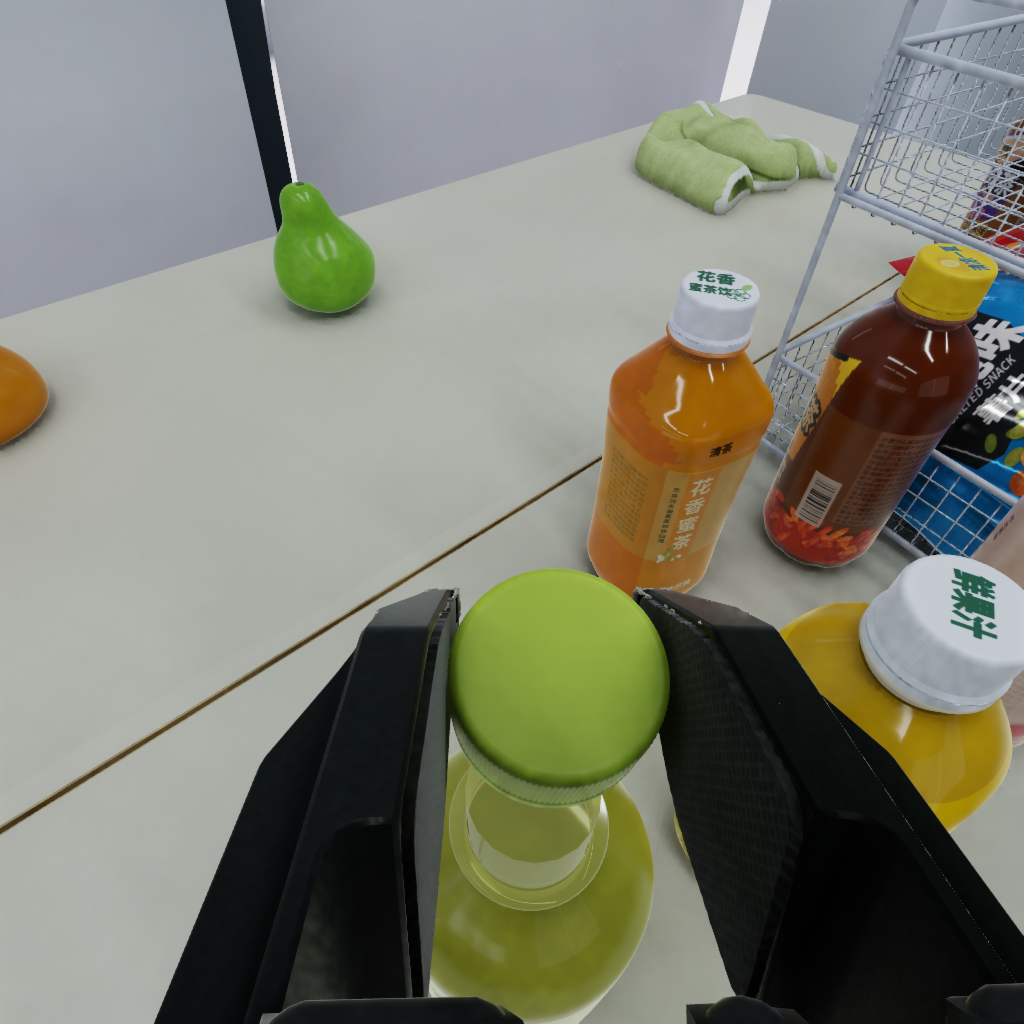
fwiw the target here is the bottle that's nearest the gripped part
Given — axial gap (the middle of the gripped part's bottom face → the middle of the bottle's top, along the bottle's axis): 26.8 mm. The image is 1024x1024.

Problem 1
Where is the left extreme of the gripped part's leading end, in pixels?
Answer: (454, 686)
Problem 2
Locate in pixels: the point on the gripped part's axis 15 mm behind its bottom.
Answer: (557, 673)
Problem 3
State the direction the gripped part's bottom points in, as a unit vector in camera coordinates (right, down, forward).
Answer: [-0.03, 0.51, 0.86]
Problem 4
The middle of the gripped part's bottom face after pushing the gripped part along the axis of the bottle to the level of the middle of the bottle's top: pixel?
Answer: (539, 771)
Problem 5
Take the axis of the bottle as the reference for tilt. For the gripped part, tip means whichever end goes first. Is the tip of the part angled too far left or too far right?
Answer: Too far left
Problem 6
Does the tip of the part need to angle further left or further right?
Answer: Further right
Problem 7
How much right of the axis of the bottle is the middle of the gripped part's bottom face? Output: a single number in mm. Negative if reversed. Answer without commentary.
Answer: 0.6
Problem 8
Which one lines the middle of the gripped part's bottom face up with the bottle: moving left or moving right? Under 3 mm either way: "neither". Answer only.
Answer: neither
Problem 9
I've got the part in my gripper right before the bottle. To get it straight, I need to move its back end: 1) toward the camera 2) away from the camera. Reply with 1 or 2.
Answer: 2
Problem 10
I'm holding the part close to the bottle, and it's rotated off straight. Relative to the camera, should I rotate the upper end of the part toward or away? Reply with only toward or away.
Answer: away
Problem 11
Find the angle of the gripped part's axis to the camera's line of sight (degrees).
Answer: 15°
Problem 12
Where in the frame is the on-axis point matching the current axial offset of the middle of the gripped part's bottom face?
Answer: (542, 722)
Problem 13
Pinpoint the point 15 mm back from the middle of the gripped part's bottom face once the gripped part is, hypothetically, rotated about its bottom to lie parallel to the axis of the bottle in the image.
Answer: (556, 651)
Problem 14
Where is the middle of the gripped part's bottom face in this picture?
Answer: (549, 703)
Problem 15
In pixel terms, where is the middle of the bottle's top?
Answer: (533, 788)
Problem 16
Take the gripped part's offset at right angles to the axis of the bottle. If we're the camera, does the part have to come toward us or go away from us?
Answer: toward us
